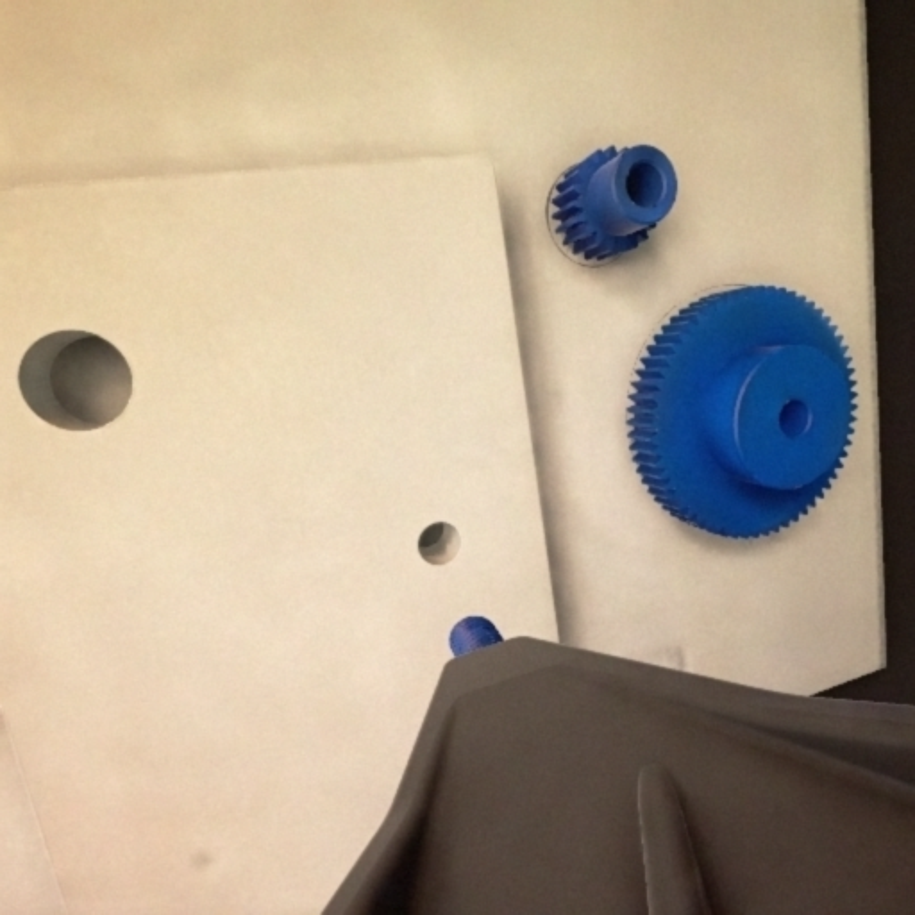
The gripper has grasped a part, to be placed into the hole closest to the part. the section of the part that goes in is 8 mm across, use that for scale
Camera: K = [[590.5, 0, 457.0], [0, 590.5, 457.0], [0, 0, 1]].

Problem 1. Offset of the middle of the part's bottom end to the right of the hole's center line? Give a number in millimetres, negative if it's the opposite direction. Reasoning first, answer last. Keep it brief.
Leading end at (472, 637), hole at (440, 543)
Gap along the axis ≈ 26.4 mm
Pushed straight in, it lands at (433, 583)
Its miss has a component of 6.6 px to the left
Scale that way ≈ 4.69 px/mm
Offset = 6.6 / 4.69 = 1.4 mm
So: -1.4
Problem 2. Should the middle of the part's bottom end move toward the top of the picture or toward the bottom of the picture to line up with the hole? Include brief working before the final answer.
Leading end at (472, 637), hole at (440, 543)
Gap along the axis ≈ 26.4 mm
Pushed straight in, it lands at (433, 583)
Its miss has a component of 39.0 px toward the bottom of the picture
Scale that way ≈ 4.65 px/mm
Offset = 39.0 / 4.65 = 8.4 mm
So: Up
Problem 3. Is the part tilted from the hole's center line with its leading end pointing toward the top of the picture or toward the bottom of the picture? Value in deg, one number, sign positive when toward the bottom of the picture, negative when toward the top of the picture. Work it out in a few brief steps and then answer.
Leading end at (472, 637)
10 mm back along its center line: (490, 666)
If it were straight, that would be at (493, 665)
The difference has a component of 1.0 px toward the bottom of the picture
At about 6.29 px/mm, that's 1.0 / 6.29 = 0.2 mm
Its back end leans asin(0.2 / 10) = 1° that way, so its leading end points toward the top of the picture
So: -1
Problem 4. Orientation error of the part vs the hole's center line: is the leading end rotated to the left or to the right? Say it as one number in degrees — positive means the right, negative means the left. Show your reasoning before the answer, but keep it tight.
Leading end at (472, 637)
10 mm back along its center line: (490, 666)
If it were straight, that would be at (493, 665)
The difference has a component of 3.1 px to the left
At about 6.37 px/mm, that's 3.1 / 6.37 = 0.5 mm
Its back end leans asin(0.5 / 10) = 3° that way, so its leading end points to the right
So: 3
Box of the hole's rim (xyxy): [418, 522, 460, 564]
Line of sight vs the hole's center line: 22°
